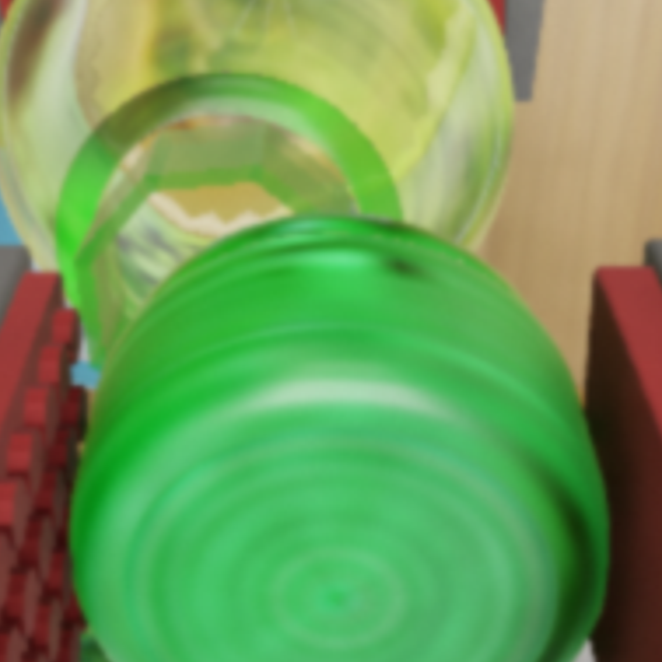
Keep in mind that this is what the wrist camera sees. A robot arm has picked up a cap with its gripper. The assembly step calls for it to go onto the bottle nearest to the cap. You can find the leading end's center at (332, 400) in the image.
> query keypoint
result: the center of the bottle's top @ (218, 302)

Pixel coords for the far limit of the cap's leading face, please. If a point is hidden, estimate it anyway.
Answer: (315, 565)
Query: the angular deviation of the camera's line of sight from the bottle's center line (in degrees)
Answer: 23
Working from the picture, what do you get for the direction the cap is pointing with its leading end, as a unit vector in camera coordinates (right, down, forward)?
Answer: [0.06, -0.45, 0.89]
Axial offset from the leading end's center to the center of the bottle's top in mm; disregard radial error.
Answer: 24.1 mm
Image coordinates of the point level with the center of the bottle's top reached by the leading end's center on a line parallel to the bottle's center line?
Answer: (328, 264)
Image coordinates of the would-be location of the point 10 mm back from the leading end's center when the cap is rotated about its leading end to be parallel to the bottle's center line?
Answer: (335, 480)
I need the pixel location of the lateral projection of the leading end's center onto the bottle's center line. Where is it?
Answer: (193, 445)
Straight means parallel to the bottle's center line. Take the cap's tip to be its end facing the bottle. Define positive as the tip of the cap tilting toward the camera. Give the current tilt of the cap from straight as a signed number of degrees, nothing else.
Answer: 10
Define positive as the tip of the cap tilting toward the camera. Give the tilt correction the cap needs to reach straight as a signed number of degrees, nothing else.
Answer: -10
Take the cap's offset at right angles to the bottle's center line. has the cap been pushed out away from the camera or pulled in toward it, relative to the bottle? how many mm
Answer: pulled in toward the camera, 4.0 mm
